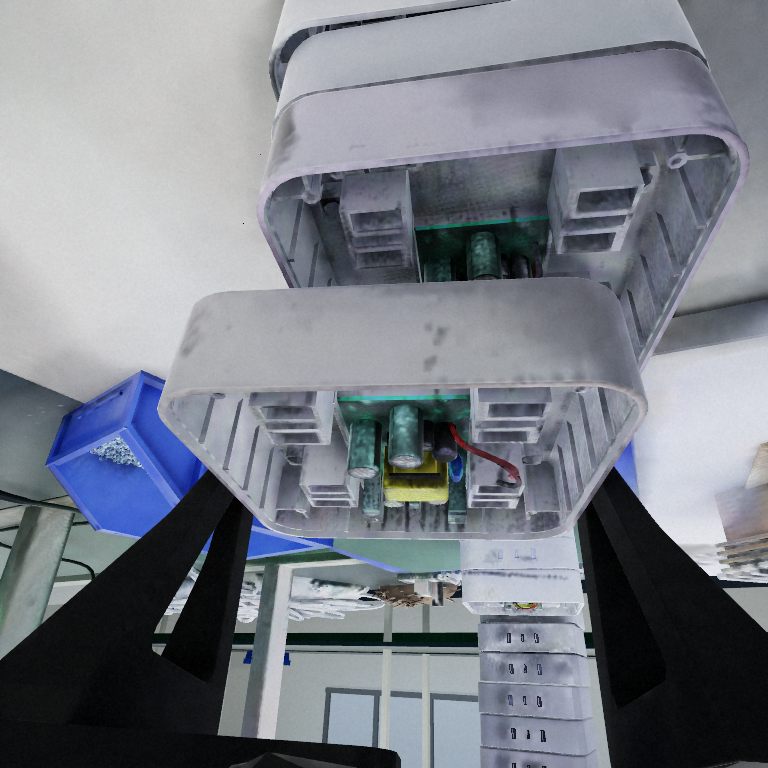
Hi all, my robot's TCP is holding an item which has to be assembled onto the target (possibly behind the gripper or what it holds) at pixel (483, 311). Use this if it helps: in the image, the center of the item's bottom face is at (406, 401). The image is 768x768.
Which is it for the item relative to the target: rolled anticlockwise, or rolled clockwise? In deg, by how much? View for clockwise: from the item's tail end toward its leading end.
clockwise, 3°
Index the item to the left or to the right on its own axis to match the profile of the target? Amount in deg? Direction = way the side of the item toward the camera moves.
left, 3°
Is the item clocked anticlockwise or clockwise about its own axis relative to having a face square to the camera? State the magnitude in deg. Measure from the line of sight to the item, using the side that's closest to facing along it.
anticlockwise, 5°
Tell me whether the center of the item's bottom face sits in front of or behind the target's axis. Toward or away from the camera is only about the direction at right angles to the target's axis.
behind
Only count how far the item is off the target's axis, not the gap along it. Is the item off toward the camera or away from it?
away
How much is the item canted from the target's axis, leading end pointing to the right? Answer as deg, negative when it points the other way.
0
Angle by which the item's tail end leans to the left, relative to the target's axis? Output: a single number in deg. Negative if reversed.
0
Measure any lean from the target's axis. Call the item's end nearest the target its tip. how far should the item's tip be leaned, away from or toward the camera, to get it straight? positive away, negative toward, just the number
-3°
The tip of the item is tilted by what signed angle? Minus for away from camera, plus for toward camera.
-3°
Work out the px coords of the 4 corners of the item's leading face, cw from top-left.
(166, 291), (637, 271), (553, 469), (286, 469)
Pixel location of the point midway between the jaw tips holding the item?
(410, 449)
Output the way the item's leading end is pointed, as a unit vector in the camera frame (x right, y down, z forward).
[0.04, -0.85, 0.53]
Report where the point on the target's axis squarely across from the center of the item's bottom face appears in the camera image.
(487, 364)
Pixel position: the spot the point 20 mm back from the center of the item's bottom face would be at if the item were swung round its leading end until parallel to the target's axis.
(405, 471)
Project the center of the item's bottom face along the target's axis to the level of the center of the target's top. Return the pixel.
(407, 353)
